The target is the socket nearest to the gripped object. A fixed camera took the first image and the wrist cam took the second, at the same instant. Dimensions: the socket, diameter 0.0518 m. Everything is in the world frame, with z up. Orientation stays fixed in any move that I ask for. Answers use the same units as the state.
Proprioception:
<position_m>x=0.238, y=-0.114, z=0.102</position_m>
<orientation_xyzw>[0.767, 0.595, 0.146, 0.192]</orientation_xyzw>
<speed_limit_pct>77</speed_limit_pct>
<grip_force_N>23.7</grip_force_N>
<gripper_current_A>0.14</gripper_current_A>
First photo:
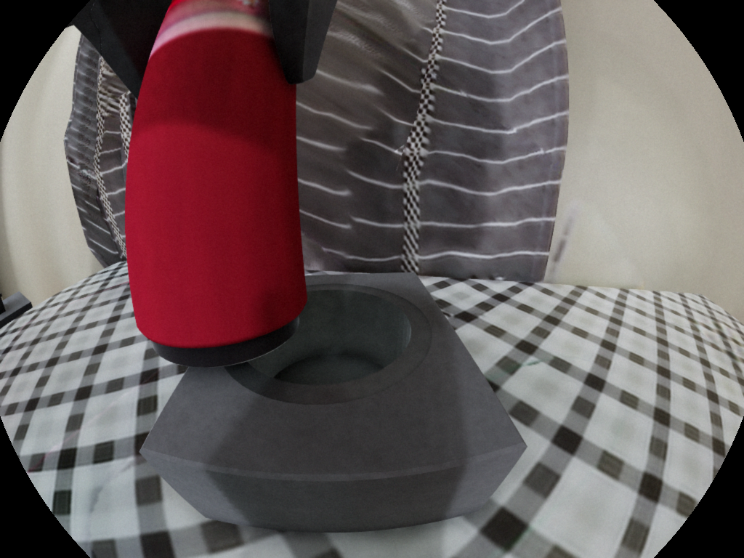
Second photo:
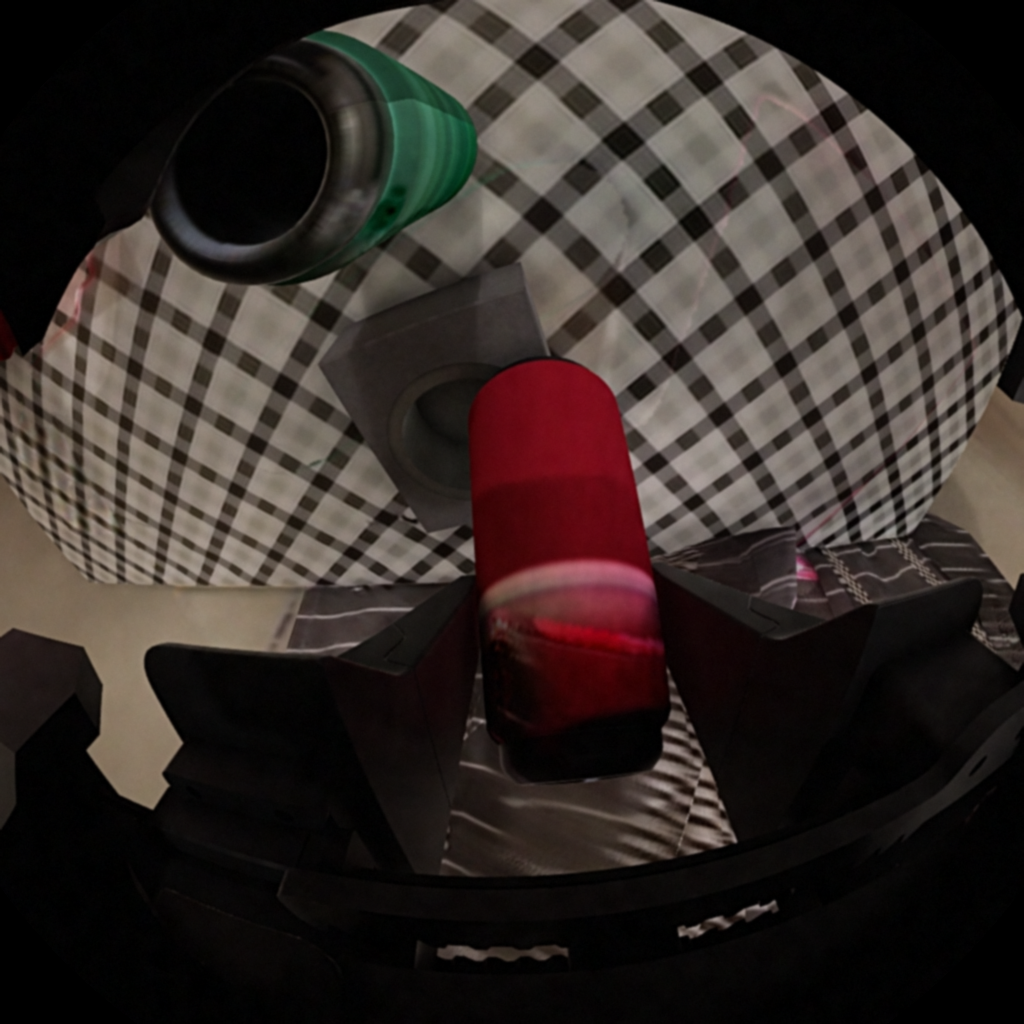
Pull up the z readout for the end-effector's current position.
0.102 m

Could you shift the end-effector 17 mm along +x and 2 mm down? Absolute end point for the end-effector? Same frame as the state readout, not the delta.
x=0.255, y=-0.114, z=0.100

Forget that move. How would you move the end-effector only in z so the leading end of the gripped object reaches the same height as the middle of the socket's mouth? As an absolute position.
x=0.238, y=-0.114, z=0.099
